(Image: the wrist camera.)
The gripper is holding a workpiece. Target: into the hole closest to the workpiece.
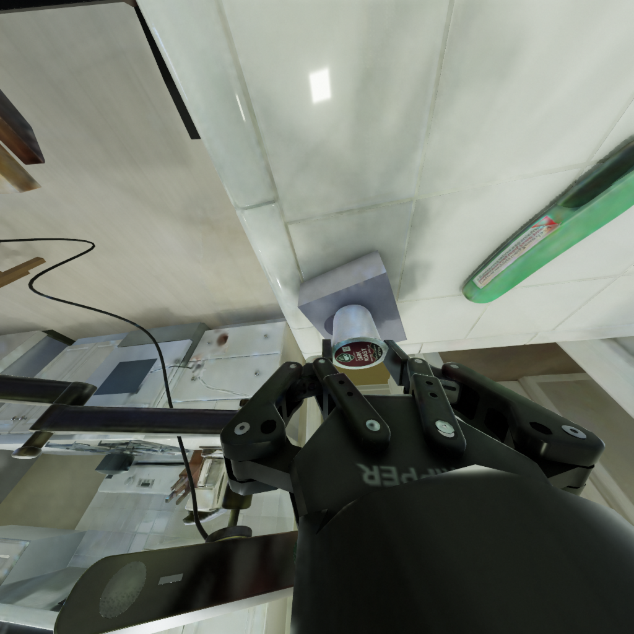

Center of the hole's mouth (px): [343, 325]
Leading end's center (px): [351, 316]
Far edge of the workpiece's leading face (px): [352, 327]
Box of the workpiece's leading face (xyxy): [334, 303, 369, 327]
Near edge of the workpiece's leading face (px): [350, 303]
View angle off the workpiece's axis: 47°
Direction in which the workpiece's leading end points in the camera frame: [0.01, -0.73, 0.69]
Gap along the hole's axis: 0.4 mm
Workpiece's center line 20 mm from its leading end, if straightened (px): [353, 331]
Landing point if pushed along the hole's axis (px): [351, 316]
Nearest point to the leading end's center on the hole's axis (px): [343, 325]
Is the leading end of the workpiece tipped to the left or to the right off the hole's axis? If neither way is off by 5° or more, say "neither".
neither
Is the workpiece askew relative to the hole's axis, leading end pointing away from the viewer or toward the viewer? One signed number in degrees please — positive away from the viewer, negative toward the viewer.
1
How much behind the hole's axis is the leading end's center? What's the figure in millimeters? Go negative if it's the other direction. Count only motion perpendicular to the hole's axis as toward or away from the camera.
-13.8
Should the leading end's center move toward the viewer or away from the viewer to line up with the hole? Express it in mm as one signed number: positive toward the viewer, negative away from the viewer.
-13.8
